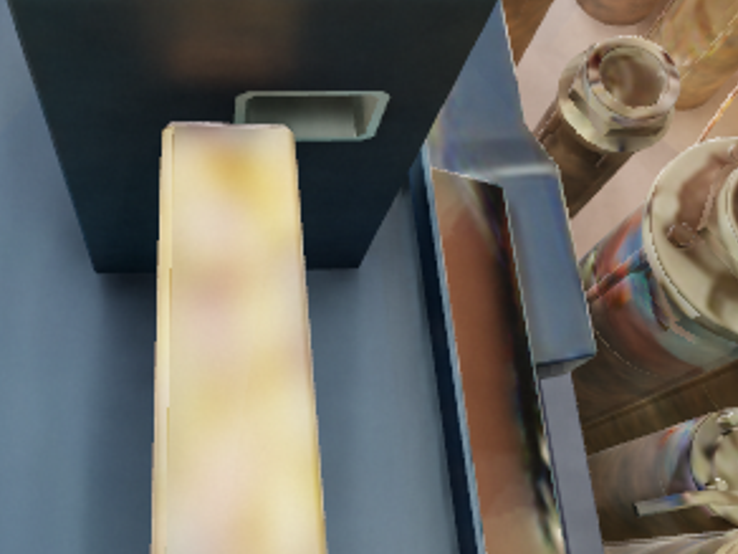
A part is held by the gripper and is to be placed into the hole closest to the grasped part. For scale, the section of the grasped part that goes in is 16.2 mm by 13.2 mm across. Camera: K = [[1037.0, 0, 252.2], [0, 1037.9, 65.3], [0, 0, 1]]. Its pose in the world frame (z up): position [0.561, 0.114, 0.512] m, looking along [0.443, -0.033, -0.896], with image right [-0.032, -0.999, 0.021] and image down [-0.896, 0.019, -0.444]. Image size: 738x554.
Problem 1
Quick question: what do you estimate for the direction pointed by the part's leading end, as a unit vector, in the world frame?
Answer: [0.99, 0.00, -0.11]
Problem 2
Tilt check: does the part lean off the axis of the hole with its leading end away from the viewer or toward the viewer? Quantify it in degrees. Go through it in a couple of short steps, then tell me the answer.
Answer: If it were straight, the part would be seen about 68° from end-on
It's seen about 61° from end-on
Its rear end leans 68 - 61 = 7° toward the viewer, so its leading end points away from the viewer
So: Away, 7°
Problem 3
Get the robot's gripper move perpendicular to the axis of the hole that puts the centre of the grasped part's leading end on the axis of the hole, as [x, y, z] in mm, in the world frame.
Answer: [0.0, -11.2, -8.1]
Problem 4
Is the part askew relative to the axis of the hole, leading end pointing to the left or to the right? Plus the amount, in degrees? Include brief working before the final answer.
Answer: Leading end at (225, 145)
30 mm back along its center line: (229, 391)
If it were straight, that would be at (230, 398)
The difference has a component of 0.3 px to the right
At about 9.18 px/mm, that's 0.3 / 9.18 = 0.0 mm
Its rear end leans asin(0.0 / 30) = 0° that way
So: 0°
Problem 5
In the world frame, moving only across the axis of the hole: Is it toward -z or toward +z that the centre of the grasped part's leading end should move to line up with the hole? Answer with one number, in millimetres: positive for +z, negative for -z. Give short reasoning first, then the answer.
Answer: Move to the right ≈ 10.8 mm, along [0.00, -1.00, 0.05]
Move away from the viewer ≈ 8.7 mm, along [0.00, -0.05, -1.00]
z: 10.8 × 0.05 + 8.7 × -1.0 = -8.2 mm
So: -8.2
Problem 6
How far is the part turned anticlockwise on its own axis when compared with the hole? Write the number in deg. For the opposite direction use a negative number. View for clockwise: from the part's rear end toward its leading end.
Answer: -3
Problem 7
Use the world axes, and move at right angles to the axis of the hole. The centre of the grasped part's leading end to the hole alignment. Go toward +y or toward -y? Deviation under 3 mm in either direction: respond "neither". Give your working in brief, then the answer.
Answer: Move to the right ≈ 10.8 mm, along [0.00, -1.00, 0.05]
Move away from the viewer ≈ 8.7 mm, along [0.00, -0.05, -1.00]
y: 10.8 × -1.0 + 8.7 × -0.05 = -11.2 mm
So: -y
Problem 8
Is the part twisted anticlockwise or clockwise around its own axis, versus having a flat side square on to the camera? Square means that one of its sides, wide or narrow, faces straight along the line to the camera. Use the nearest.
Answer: Clockwise
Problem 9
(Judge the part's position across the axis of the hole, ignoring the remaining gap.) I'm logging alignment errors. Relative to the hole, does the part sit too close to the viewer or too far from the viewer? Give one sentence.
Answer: It sits too close to the viewer.
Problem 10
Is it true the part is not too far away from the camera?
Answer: Yes
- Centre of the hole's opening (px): (308, 117)
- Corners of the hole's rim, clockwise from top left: (246, 95), (380, 94), (364, 137), (242, 138)
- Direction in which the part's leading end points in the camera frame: [-0.03, -0.84, 0.54]
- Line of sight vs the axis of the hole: 67°
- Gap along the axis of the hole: 7.0 mm
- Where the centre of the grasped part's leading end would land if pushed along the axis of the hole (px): (224, 93)
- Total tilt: 7°
